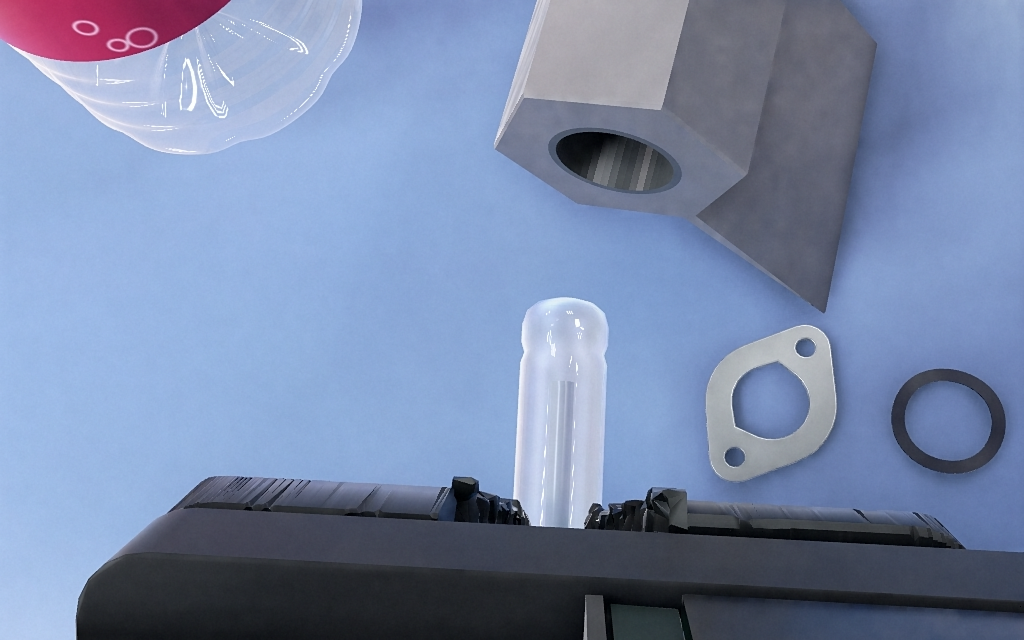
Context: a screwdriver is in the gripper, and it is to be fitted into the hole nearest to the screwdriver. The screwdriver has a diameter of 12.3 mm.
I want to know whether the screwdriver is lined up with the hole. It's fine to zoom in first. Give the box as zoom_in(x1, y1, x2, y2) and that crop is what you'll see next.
zoom_in(240, 50, 770, 580)
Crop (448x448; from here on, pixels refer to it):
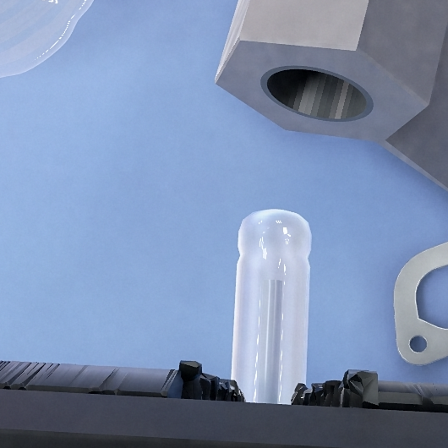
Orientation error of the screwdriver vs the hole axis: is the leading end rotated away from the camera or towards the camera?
Towards
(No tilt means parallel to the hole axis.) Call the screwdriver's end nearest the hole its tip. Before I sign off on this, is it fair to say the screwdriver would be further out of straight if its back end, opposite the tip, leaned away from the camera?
Yes
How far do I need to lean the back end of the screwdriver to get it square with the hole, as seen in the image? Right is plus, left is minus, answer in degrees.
-12°
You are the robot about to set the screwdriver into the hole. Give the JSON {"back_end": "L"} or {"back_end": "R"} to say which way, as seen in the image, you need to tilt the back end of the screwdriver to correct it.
{"back_end": "L"}
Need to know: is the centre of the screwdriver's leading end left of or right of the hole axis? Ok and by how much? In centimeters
0.2 cm left
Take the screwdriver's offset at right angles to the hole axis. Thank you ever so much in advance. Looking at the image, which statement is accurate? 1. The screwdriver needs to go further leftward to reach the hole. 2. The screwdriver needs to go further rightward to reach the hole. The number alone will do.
2
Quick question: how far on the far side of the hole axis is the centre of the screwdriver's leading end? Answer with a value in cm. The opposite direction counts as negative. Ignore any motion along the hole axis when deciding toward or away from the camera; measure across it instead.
0.8
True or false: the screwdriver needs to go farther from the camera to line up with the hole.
False
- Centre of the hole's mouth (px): (316, 95)
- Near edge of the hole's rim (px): (322, 72)
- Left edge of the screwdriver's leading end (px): (246, 209)
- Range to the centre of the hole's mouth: 15.2 cm
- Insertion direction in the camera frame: [0.26, -0.93, 0.27]
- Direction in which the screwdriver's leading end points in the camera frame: [0.05, -0.98, 0.17]
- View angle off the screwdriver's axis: 79°
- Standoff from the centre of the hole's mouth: 1.9 cm
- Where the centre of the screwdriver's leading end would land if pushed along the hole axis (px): (302, 111)
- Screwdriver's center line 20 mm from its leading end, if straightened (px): (246, 323)
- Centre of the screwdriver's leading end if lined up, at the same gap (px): (289, 198)
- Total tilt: 14°
